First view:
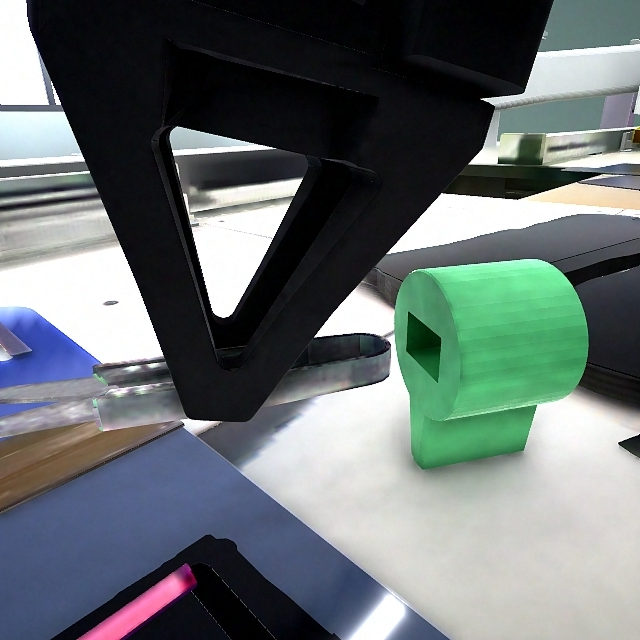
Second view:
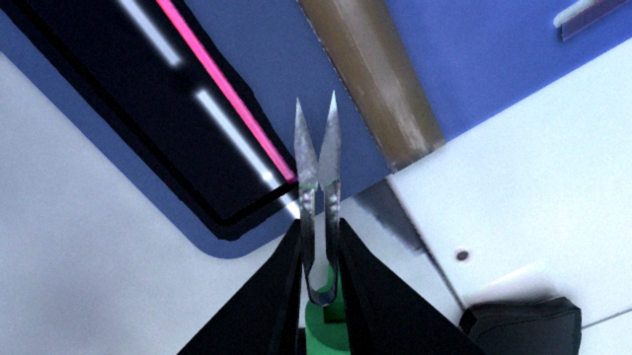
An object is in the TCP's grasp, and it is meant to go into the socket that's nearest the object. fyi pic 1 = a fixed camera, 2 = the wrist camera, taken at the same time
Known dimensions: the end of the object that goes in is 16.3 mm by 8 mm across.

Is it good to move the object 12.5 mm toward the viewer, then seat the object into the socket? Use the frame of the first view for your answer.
No. That move goes the wrong way. Shift the object 12.5 mm away from the viewer. Then push it straight in.
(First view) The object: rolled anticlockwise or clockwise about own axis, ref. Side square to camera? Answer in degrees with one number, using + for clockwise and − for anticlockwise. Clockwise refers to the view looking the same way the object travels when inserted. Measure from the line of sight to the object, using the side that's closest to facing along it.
+27
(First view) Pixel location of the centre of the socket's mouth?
(422, 345)
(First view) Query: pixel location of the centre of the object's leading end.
(389, 353)
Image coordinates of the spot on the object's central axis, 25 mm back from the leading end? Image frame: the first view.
(296, 366)
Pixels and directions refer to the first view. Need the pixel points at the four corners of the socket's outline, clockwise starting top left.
(408, 310), (441, 338), (438, 383), (406, 351)
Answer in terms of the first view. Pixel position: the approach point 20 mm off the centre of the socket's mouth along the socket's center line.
(358, 353)
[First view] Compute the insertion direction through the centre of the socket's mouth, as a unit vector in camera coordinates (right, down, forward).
[0.97, -0.11, 0.21]
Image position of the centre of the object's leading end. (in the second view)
(322, 300)
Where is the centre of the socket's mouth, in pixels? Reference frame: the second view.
(341, 311)
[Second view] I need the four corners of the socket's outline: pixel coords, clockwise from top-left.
(322, 302), (357, 301), (362, 322), (324, 323)
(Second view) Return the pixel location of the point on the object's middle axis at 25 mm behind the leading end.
(321, 264)
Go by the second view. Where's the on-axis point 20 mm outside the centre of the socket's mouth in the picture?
(342, 286)
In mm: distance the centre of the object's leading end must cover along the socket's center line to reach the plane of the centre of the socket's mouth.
15.3 mm
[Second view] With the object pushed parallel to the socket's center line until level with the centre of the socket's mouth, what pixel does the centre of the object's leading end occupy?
(322, 319)
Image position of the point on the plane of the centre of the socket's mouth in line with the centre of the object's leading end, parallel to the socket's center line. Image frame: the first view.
(441, 346)
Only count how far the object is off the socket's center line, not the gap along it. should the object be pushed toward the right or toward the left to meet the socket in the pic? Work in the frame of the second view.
toward the right
